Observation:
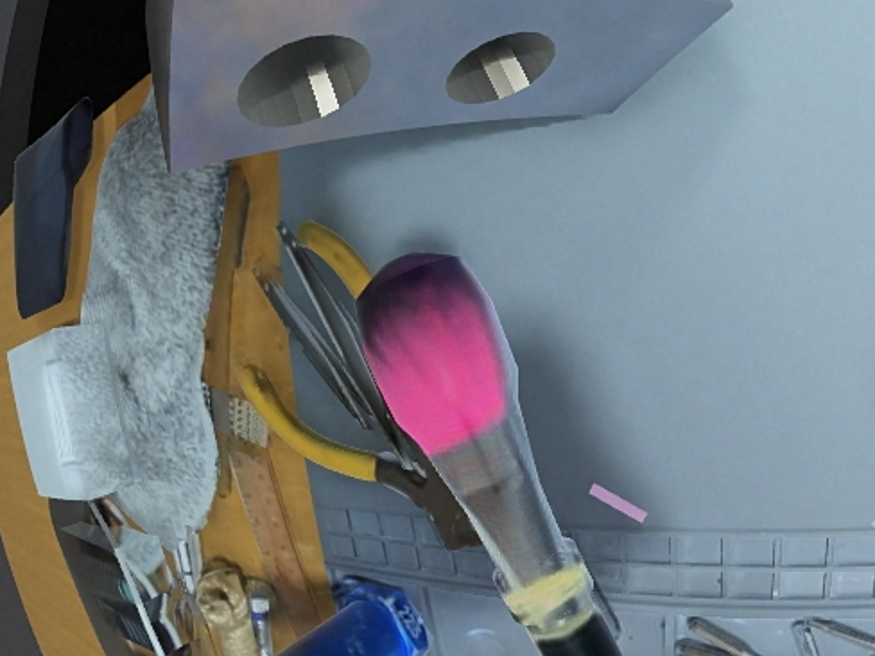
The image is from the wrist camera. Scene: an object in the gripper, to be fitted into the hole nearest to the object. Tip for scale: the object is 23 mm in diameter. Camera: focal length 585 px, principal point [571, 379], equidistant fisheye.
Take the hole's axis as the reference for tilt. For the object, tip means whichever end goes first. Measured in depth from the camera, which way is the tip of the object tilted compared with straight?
Toward the camera
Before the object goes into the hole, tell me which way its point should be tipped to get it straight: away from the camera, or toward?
Away
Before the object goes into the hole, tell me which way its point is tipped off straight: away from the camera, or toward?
Toward
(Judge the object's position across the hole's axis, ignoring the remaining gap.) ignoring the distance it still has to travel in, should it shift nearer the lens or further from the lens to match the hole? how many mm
nearer the lens, 9.8 mm
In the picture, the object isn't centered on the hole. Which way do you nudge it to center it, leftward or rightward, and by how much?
Leftward, 4.8 mm
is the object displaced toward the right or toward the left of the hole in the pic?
toward the right
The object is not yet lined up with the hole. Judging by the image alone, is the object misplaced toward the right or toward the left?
Toward the right
